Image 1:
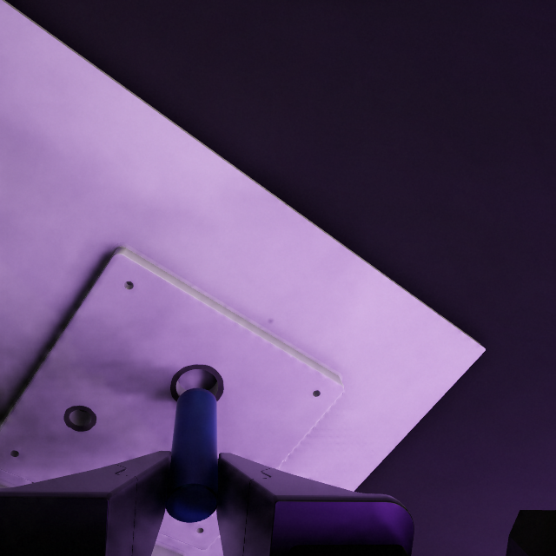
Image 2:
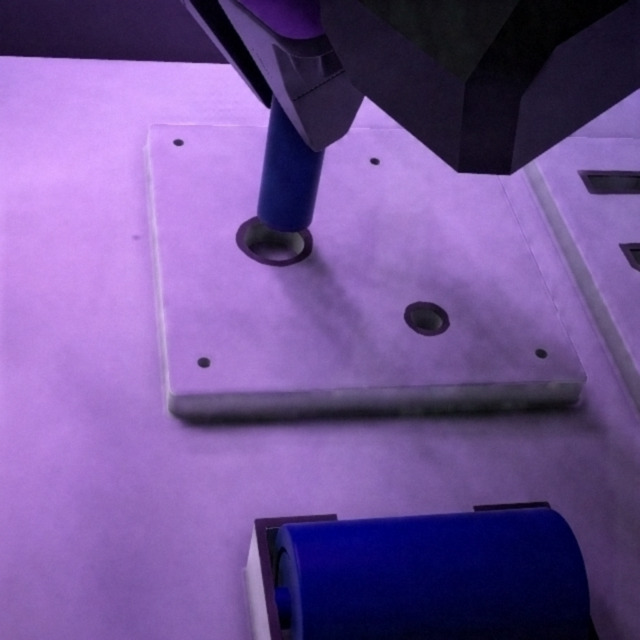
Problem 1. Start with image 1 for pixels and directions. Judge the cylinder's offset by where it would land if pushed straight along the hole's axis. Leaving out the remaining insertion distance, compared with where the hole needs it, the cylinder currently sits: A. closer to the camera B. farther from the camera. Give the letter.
B
